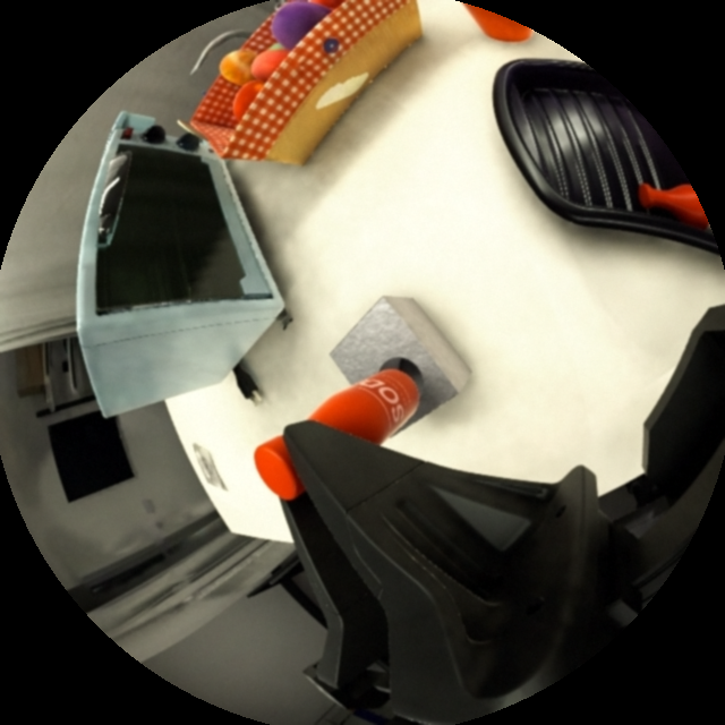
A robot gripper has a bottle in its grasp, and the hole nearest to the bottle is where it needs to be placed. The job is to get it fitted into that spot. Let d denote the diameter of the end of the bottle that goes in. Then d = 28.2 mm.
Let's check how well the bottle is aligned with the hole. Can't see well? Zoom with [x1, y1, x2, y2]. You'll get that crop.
[200, 270, 480, 550]
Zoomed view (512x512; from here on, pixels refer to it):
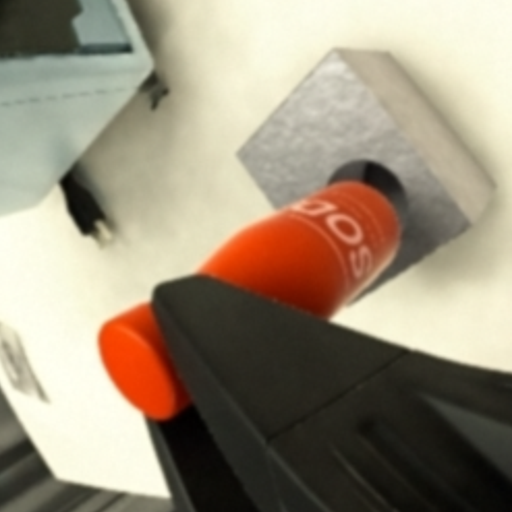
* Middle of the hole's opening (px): [364, 204]
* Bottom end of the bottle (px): [356, 227]
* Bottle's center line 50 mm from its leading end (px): [249, 303]
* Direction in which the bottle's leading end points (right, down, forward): [0.53, -0.20, 0.82]
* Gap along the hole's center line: 20 mm
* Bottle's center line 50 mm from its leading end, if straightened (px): [250, 301]
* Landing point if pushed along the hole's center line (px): [382, 208]
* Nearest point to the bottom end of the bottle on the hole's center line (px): [336, 222]

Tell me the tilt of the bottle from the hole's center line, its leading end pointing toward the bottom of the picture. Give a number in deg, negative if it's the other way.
0

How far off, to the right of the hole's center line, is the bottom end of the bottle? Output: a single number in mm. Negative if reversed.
+6
